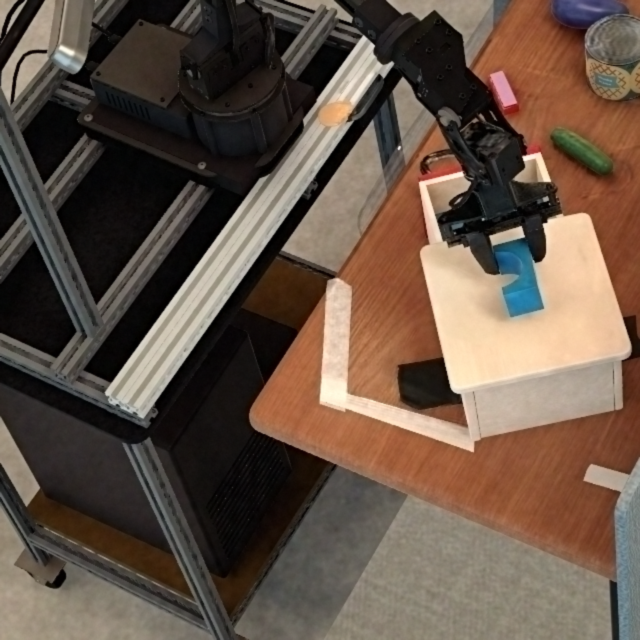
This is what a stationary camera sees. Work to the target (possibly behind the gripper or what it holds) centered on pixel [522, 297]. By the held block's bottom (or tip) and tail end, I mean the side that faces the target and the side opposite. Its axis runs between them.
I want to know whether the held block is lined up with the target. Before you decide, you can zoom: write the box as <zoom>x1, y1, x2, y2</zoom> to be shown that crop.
<zoom>250, 90, 640, 480</zoom>
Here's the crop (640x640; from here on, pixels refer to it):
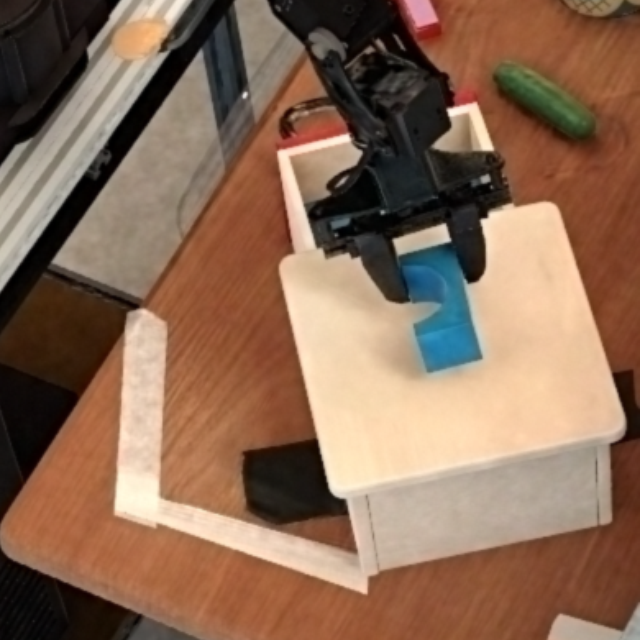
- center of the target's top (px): (447, 340)
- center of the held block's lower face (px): (446, 325)
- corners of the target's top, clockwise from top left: (276, 256), (557, 196), (628, 429), (331, 492)
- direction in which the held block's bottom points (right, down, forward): [0.28, 0.65, 0.70]
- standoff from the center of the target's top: 15.1 mm
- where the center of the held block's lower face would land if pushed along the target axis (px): (447, 342)
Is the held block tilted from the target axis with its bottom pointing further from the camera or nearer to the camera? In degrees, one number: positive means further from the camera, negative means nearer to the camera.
-8.5
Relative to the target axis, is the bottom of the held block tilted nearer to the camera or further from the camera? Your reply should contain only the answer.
nearer
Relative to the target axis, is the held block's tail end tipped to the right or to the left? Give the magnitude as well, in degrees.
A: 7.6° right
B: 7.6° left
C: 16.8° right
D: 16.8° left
B
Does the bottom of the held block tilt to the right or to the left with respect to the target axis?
right
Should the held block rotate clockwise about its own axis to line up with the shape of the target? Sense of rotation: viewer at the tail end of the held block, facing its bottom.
no
